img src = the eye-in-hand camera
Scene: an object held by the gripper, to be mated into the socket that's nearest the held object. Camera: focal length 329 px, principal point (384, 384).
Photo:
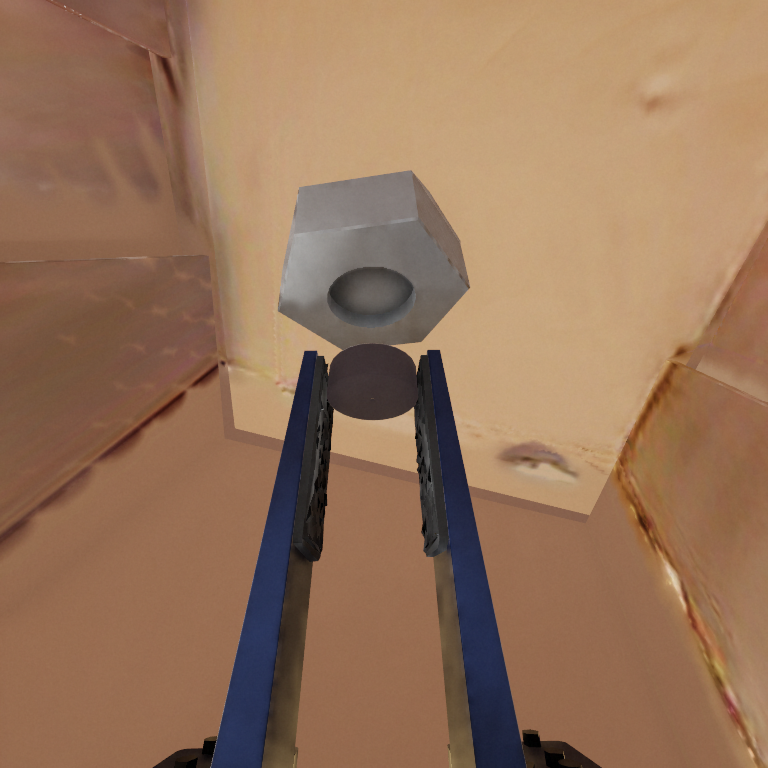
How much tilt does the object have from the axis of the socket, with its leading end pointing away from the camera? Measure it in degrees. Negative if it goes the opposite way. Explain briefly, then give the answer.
If it were straight, the object would be seen about 60° from end-on
It's seen about 54° from end-on
Its tail end leans 60 - 54 = 6° closer to the camera, so its leading end points farther from the camera
Answer: 6
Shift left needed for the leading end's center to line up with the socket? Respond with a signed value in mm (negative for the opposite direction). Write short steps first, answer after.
Leading end at (373, 370), socket at (371, 300)
Gap along the axis ≈ 29.7 mm
Pushed straight in, it lands at (370, 300)
Its miss has a component of 1.7 px left
Scale that way ≈ 2.73 px/mm
Offset = 1.7 / 2.73 = 0.6 mm
Answer: -0.6
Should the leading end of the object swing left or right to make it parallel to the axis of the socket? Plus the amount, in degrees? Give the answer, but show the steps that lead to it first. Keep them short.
Leading end at (373, 370)
10 mm back along its center line: (372, 397)
If it were straight, that would be at (374, 398)
The difference has a component of 1.5 px left
At about 3.24 px/mm, that's 1.5 / 3.24 = 0.5 mm
Its tail end leans asin(0.5 / 10) = 3° that way, so its leading end points right
Answer: 3 deg left
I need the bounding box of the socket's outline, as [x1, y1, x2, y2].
[327, 266, 415, 327]
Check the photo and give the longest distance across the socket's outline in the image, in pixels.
89
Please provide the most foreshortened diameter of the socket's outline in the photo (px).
61
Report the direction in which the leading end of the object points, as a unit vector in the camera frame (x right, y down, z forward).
[-0.01, -0.83, 0.56]
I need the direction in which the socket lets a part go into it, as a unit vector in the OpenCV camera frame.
[-0.05, -0.89, 0.46]
